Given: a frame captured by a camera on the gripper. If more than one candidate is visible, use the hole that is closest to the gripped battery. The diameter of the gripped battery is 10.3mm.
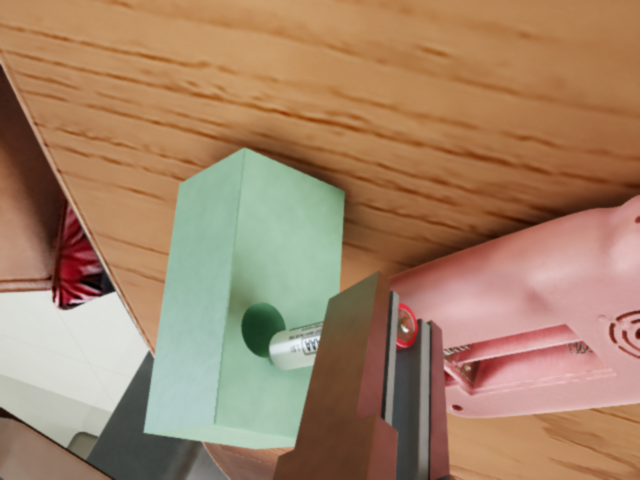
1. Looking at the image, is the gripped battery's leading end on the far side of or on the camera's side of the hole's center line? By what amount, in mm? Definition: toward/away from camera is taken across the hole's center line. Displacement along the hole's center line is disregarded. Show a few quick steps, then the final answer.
Leading end at [283, 350], hole at [264, 329]
Gap along the axis ≈ 1.3 mm
Pushed straight in, it lands at [280, 351]
Its miss has a component of 11.0 px away from the camera
Scale that way ≈ 2.94 px/mm
Offset = 11.0 / 2.94 = 3.7 mm
Answer: far side, 3.7 mm

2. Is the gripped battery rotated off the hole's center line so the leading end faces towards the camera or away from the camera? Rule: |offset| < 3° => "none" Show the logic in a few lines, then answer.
If it were straight, the gripped battery would be seen about 39° from end-on
It's seen about 40° from end-on
Its back end leans 40 - 39 = 1° away from the camera, so its leading end points towards the camera
Answer: none

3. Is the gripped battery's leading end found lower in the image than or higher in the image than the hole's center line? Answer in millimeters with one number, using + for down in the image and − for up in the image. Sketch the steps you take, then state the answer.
Leading end at [283, 350], hole at [264, 329]
Gap along the axis ≈ 1.3 mm
Pushed straight in, it lands at [280, 351]
Its miss has a component of 24.6 px down in the image
Scale that way ≈ 3.78 px/mm
Offset = 24.6 / 3.78 = 6.5 mm
Answer: +6.5
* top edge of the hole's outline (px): [258, 302]
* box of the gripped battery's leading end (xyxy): [268, 331, 298, 370]
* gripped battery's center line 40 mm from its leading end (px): [392, 327]
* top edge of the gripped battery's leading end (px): [279, 331]
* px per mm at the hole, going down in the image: 3.8
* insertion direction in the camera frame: [-0.66, 0.24, 0.72]
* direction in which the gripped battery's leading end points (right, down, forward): [-0.66, 0.24, 0.71]
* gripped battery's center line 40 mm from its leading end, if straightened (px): [391, 327]
